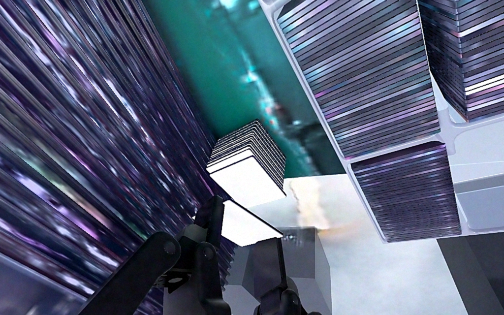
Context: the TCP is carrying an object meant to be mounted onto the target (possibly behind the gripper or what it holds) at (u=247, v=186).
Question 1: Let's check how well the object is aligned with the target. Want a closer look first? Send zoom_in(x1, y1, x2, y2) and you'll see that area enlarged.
zoom_in(160, 80, 340, 260)
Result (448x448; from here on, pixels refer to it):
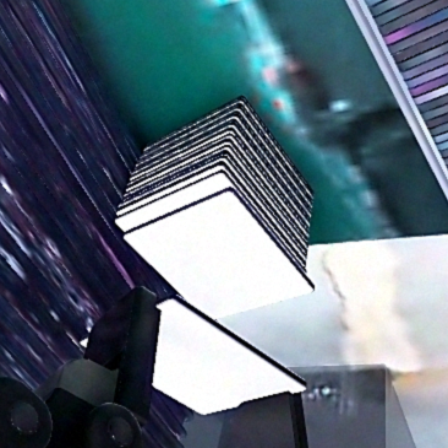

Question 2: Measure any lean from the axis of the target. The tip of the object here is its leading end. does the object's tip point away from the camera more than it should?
no

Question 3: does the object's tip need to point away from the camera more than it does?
yes

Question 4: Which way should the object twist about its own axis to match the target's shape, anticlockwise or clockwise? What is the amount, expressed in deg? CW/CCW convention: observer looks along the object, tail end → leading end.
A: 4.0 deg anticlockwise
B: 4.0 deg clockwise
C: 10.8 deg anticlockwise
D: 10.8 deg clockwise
D

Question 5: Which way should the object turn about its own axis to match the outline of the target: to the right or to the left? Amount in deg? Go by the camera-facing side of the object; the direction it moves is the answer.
right, 10.8 deg

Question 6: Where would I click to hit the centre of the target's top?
x=217, y=264

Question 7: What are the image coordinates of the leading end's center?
x=191, y=358

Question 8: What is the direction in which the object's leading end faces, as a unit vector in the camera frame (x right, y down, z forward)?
[0.22, -0.71, 0.66]

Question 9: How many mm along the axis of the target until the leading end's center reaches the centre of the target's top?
36 mm

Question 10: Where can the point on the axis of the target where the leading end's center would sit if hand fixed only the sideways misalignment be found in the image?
x=189, y=358

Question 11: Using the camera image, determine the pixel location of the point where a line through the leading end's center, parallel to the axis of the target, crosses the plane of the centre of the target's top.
x=219, y=264

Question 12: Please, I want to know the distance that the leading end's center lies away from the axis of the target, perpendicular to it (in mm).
0 mm
